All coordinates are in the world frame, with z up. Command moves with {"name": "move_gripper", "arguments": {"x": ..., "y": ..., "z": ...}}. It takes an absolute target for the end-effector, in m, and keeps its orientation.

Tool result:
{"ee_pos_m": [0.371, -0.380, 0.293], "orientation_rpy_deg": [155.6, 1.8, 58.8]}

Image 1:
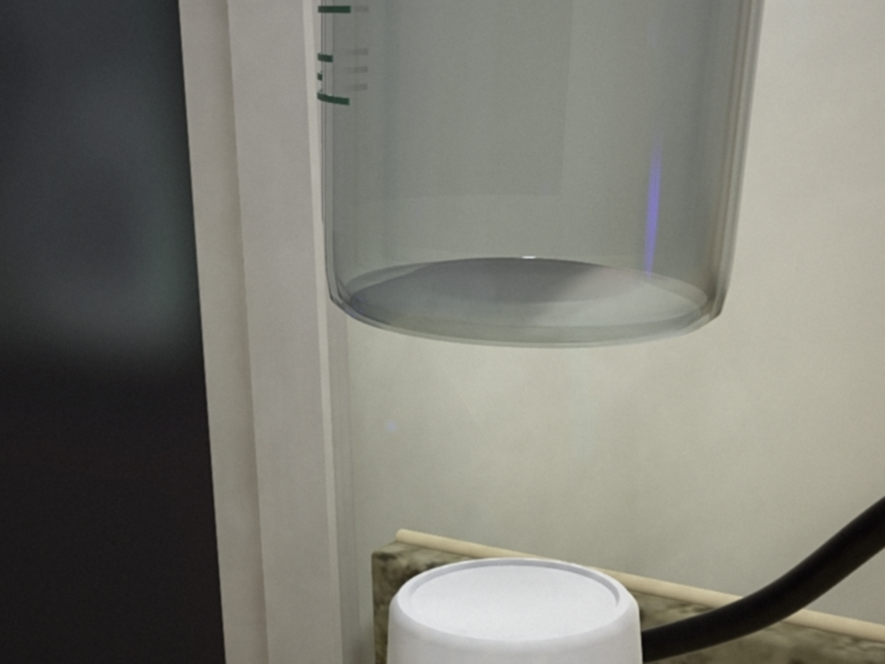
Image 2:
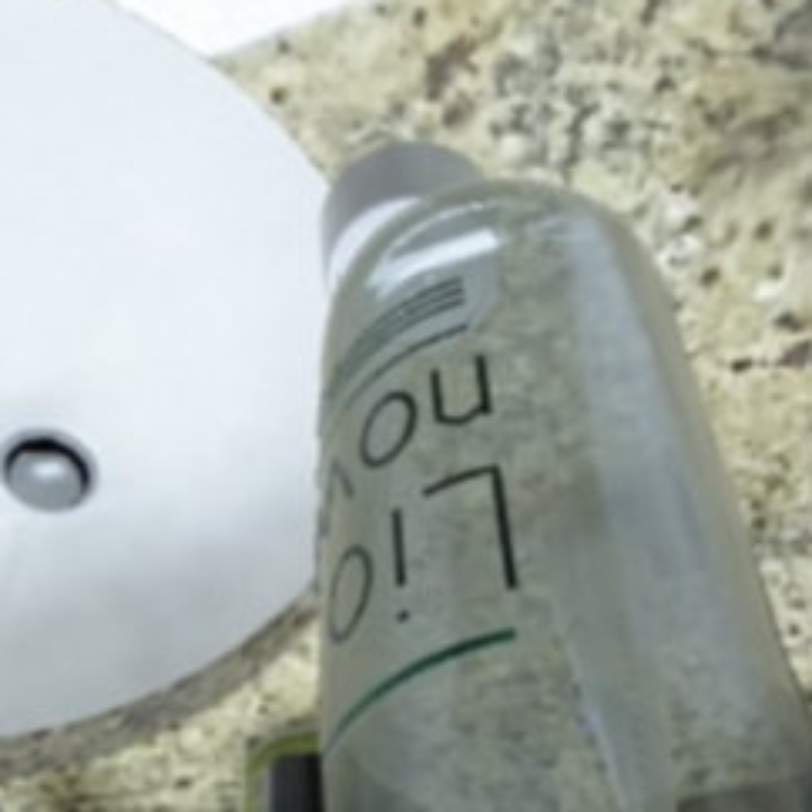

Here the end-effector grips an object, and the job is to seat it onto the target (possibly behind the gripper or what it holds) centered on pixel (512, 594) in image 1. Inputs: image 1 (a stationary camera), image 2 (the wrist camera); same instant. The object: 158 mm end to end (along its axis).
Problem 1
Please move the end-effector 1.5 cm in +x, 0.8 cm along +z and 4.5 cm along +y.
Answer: {"name": "move_gripper", "arguments": {"x": 0.386, "y": -0.335, "z": 0.301}}
